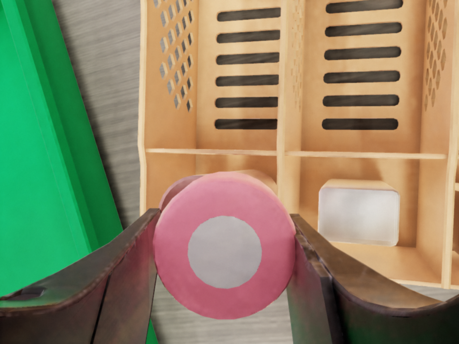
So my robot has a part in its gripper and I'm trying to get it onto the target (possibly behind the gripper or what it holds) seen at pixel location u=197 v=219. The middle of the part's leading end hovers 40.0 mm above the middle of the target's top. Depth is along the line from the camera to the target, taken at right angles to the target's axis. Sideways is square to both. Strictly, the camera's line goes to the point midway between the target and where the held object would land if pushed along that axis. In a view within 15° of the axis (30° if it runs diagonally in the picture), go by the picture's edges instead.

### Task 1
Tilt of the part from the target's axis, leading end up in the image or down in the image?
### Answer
Up
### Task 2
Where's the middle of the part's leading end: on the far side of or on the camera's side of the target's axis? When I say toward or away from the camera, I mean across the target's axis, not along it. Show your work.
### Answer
Leading end at (227, 233), target at (197, 219)
Gap along the axis ≈ 40.0 mm
Pushed straight on, it lands at (252, 217)
Its miss has a component of 50.6 px towards the camera
Scale that way ≈ 2.06 px/mm
Offset = 50.6 / 2.06 = 24.6 mm
Final answer: Camera's side
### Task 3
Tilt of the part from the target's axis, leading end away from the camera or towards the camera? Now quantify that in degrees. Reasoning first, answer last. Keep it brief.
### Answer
Leading end at (227, 233)
20 mm back along its center line: (225, 248)
If it were straight, that would be at (208, 244)
The difference has a component of 13.0 px towards the camera
At about 3.04 px/mm, that's 13.0 / 3.04 = 4.3 mm
Its tail end leans asin(4.3 / 20) = 12° that way, so its leading end points away from the camera
Final answer: Away, 12°
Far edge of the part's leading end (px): (172, 261)
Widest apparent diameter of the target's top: 88 px
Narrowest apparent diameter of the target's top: 82 px
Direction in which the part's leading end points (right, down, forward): [0.02, -0.07, 1.00]
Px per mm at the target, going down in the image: 2.1
